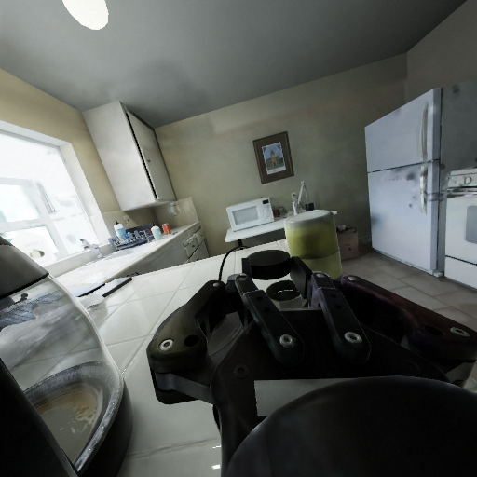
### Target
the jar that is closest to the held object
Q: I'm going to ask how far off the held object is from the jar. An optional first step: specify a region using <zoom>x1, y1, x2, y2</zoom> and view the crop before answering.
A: <zoom>230, 240, 330, 340</zoom>
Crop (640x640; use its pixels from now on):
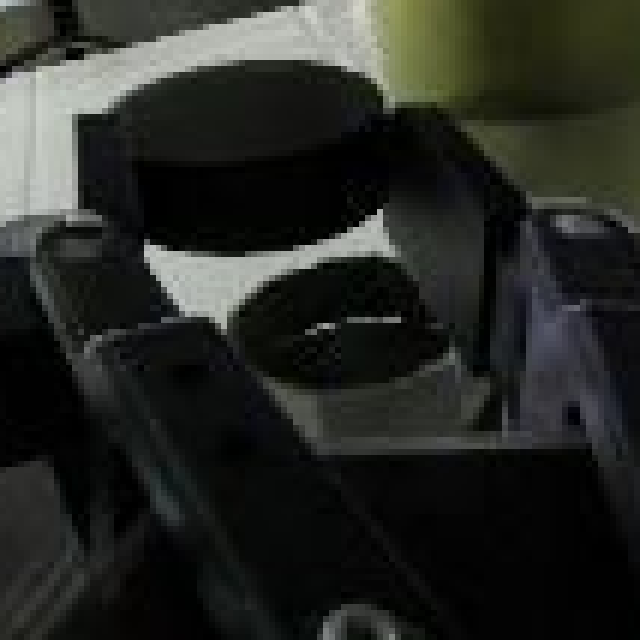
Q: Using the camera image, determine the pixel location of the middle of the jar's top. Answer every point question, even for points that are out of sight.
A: (348, 317)
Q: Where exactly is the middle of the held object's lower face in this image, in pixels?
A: (247, 190)
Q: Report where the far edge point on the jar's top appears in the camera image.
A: (331, 256)
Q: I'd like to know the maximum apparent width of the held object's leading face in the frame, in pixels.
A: 286 px
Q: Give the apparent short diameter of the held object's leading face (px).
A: 122 px
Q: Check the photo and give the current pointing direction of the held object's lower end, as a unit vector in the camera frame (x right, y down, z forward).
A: [0.17, 0.96, 0.24]
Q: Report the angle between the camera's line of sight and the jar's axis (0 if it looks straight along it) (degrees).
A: 58°
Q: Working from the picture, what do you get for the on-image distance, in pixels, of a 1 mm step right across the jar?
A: 6.7
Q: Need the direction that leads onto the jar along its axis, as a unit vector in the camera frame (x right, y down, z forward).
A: [0.25, 0.94, 0.22]
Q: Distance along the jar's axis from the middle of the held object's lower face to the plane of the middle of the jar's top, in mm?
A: 20.1 mm
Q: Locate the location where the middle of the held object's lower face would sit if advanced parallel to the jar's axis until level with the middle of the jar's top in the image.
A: (274, 302)
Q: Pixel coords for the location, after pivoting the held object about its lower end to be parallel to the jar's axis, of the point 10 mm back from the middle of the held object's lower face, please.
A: (234, 132)
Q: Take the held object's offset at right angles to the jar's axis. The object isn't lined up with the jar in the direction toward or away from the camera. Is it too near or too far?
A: Too far
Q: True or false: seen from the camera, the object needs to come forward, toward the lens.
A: True
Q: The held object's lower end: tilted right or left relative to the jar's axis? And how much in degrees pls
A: left, 5°
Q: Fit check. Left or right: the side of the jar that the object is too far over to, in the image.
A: Left
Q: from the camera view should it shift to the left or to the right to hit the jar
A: to the right
